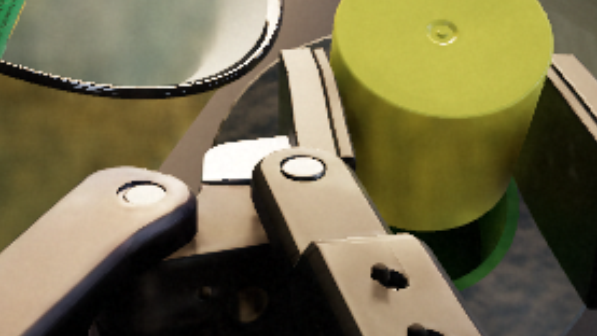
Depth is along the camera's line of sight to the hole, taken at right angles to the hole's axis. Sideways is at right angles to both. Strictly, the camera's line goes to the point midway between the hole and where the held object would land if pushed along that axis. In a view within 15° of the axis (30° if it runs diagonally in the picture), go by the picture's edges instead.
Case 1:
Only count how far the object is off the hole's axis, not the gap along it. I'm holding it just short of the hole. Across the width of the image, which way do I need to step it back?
To the right.

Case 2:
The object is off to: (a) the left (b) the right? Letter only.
a

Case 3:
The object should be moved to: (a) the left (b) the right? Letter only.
b

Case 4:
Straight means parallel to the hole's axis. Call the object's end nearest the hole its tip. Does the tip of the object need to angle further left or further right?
Further left

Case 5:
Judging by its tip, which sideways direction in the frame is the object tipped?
Right

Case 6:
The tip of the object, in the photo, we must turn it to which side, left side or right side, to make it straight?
left

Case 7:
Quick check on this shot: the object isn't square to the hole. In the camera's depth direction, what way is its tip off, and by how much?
Toward the camera, 4°

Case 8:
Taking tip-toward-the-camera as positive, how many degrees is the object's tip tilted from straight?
4 degrees

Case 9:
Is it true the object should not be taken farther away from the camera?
Yes

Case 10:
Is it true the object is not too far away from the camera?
No

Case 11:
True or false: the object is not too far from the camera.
False
